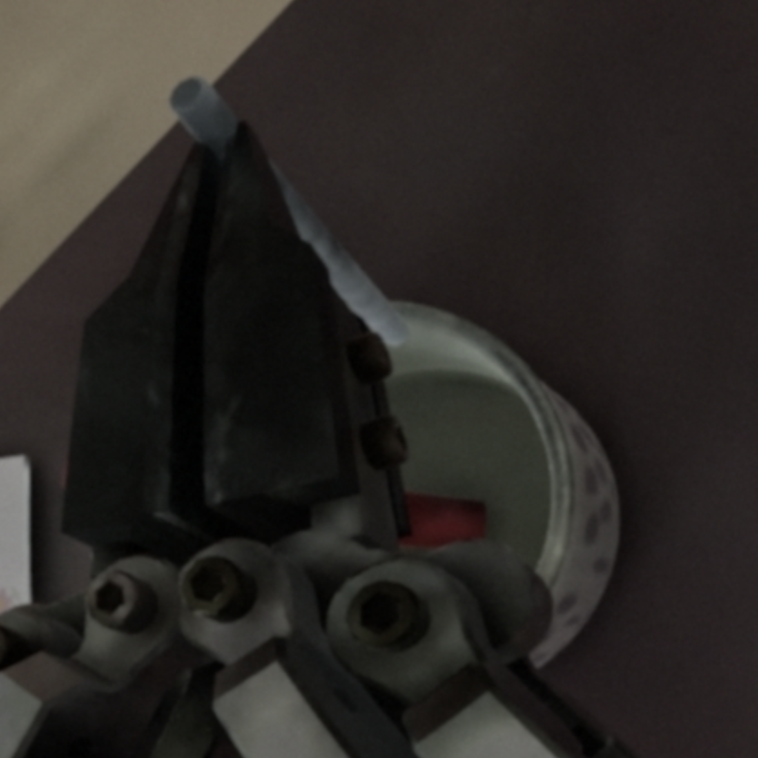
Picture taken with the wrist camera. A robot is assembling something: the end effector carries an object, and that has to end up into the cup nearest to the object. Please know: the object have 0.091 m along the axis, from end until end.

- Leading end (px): (397, 333)
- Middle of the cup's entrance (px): (342, 500)
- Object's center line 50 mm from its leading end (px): (307, 234)
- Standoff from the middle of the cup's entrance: 4.4 mm
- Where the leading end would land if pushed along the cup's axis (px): (403, 339)
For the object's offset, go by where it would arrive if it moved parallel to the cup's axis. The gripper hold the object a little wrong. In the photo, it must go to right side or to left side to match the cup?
Left side
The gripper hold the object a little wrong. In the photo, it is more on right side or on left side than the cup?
Right side
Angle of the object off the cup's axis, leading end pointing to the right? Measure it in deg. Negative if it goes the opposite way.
1
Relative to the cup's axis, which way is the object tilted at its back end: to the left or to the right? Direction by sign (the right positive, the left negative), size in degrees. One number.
-1
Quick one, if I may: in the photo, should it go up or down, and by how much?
Down, 36.4 mm
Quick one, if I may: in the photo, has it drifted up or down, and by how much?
Up, 36.4 mm
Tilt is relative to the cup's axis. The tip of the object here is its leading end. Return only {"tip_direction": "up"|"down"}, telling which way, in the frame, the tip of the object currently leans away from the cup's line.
{"tip_direction": "down"}
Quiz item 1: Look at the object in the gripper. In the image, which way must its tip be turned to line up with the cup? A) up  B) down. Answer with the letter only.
A
